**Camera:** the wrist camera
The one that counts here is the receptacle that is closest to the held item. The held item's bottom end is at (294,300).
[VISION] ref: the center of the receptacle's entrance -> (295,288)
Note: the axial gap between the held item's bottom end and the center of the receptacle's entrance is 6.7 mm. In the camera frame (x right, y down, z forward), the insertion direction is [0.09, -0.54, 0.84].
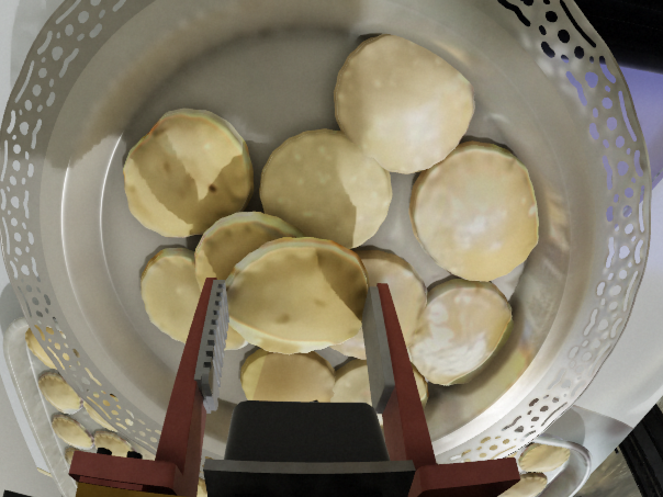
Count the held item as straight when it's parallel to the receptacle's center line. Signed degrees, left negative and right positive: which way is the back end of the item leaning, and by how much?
+8°
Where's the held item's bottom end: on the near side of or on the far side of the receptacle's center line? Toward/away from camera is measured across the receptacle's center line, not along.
Far side
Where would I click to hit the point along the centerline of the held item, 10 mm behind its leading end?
(295,315)
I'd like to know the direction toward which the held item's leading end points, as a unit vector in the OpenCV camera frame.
[-0.04, -0.56, 0.83]
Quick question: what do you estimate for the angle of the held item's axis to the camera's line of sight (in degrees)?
32°
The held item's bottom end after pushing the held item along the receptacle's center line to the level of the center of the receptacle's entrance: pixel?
(297,291)
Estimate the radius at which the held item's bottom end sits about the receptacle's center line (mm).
2 mm
